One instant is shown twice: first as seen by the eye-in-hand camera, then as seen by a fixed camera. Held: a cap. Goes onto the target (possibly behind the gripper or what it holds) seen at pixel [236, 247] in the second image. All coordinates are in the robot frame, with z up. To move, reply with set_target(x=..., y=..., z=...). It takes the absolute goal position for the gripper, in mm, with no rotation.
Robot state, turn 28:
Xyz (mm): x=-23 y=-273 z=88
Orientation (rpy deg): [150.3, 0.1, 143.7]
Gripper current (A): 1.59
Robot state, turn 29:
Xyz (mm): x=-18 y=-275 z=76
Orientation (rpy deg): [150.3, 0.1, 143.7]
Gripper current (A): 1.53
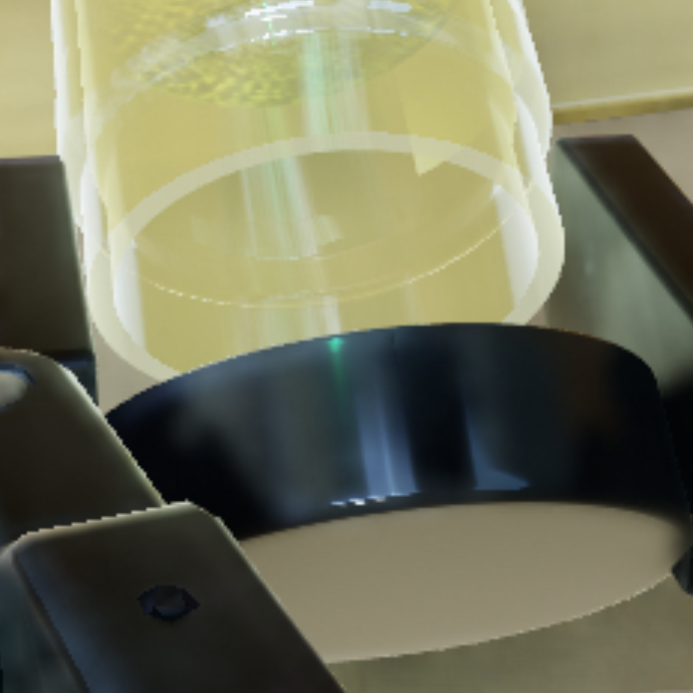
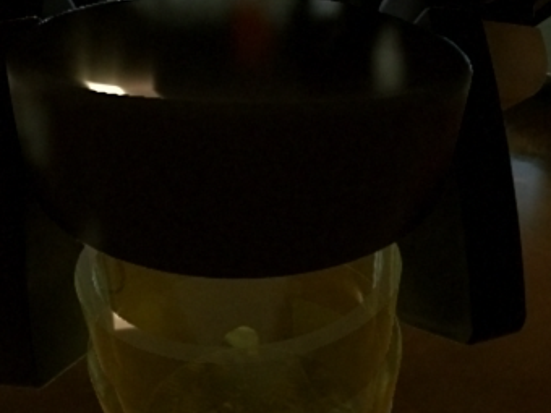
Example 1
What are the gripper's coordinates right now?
x=-18 y=-275 z=76
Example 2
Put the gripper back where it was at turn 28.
set_target(x=-23, y=-273, z=88)
